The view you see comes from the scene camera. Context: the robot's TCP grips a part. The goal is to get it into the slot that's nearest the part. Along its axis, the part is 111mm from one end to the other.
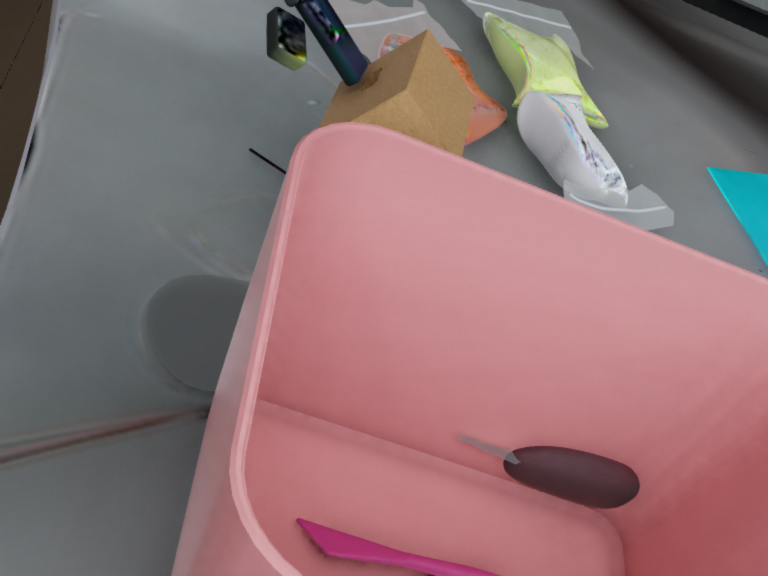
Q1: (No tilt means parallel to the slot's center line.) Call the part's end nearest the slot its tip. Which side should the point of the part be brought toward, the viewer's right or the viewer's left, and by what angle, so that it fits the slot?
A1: The viewer's right, 2.9°

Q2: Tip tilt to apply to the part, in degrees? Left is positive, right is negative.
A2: -2.9°

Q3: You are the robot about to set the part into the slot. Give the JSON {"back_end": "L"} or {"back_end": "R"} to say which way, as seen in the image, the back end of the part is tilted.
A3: {"back_end": "R"}

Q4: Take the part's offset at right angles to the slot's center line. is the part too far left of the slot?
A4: yes
